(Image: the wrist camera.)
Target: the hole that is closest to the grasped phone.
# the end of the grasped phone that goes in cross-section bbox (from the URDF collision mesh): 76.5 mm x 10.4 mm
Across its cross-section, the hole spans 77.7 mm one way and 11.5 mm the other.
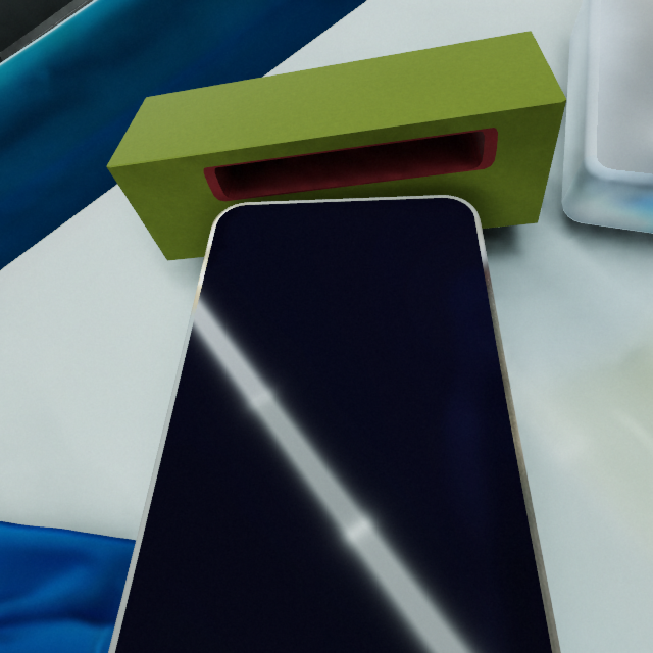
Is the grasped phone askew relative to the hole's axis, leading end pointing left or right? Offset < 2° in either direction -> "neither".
neither
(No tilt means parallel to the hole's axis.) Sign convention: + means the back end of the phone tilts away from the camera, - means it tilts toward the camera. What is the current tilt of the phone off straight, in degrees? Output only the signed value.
+4.9
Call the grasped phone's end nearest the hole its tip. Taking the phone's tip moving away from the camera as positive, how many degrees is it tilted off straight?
-4.9°
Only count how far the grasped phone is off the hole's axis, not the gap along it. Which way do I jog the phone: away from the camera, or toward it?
toward
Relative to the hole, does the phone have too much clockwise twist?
Yes.
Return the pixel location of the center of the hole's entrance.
[344, 168]
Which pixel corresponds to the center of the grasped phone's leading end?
[343, 209]
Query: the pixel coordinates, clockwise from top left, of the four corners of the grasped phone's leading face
[231, 200], [459, 191], [454, 217], [239, 224]
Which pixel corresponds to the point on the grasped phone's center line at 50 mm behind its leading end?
[338, 356]
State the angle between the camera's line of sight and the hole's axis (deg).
34.2°
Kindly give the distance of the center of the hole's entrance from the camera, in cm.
14.0 cm
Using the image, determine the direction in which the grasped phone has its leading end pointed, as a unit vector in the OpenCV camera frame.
[0.05, -0.85, 0.52]
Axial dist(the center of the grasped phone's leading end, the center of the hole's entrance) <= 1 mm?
No
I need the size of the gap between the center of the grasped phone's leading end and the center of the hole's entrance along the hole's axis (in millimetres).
6.0 mm
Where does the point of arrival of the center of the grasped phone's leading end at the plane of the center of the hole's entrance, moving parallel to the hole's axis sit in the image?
[344, 196]
